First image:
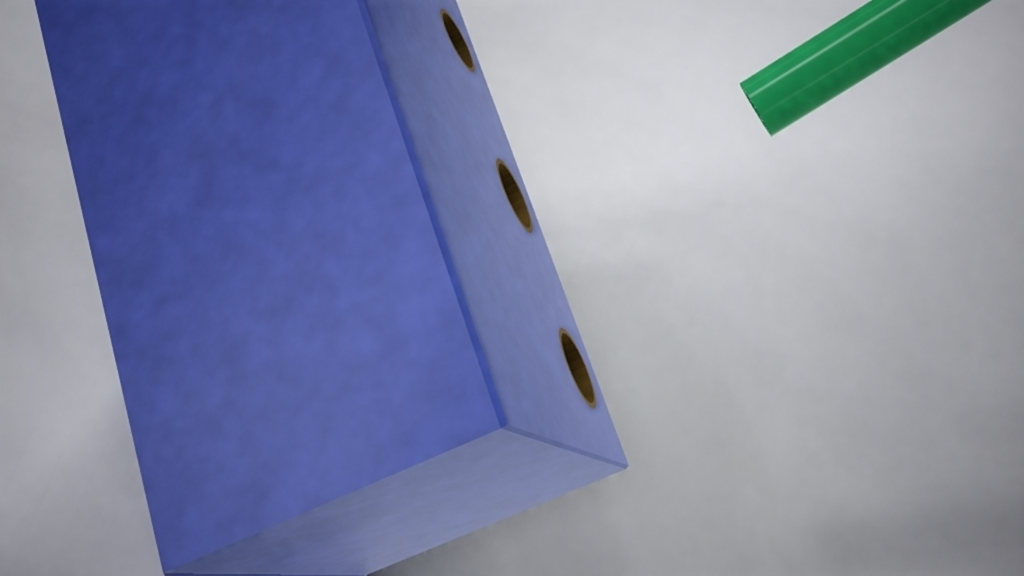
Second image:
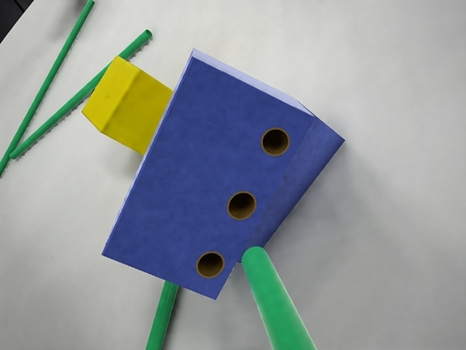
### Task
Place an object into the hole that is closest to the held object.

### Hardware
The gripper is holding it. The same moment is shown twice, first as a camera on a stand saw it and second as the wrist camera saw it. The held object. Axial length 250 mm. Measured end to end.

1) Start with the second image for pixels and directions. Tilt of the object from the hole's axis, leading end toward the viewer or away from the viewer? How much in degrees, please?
away, 5°

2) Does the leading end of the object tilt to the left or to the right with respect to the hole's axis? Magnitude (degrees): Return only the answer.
left, 4°

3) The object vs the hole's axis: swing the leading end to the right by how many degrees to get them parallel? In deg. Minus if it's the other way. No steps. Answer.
4

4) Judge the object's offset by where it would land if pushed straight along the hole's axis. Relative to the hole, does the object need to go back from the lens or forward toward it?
Forward toward the lens, 4 mm.

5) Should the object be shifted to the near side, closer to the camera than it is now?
Yes

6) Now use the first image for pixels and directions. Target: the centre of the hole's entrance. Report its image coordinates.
(514, 195)

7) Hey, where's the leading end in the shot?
(755, 110)

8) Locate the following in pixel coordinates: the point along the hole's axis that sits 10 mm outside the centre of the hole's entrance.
(577, 165)

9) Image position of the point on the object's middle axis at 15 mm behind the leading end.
(853, 50)

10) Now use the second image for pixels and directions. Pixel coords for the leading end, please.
(254, 259)

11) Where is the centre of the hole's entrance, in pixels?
(241, 205)

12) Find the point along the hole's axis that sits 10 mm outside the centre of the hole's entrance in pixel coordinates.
(244, 216)

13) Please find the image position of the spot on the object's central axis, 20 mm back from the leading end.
(266, 287)

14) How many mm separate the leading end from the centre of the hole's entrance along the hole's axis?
35 mm

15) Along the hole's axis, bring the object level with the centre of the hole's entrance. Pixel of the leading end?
(244, 214)

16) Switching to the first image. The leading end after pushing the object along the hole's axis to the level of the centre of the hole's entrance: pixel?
(527, 218)

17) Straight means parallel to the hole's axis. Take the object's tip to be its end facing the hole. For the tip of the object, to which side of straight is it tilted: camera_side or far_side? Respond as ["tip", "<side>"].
["tip", "camera_side"]

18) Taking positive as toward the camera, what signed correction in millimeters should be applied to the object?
+1 mm

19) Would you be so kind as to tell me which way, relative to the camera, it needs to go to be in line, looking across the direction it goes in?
Toward the camera
